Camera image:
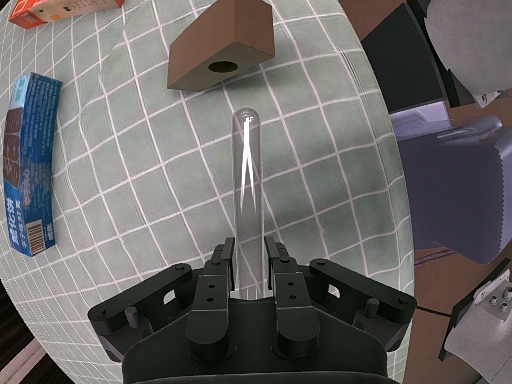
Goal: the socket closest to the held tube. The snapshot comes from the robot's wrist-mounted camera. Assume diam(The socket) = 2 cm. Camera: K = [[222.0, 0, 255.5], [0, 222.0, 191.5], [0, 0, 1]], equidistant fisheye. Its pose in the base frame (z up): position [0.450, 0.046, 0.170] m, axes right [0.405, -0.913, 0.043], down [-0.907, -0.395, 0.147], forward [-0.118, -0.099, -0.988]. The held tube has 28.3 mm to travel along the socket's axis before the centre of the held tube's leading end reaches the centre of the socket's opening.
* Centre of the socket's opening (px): x=223, y=67
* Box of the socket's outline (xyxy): [208, 61, 238, 72]
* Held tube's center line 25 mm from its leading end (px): x=246, y=143
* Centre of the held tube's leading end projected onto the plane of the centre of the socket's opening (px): x=245, y=66
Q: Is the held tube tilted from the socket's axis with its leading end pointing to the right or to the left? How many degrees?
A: 0 degrees
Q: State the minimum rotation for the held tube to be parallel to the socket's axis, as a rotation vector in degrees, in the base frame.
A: [0, 0, 0]
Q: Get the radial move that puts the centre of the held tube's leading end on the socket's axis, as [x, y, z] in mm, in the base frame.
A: [-6.3, 13.2, 0.3]
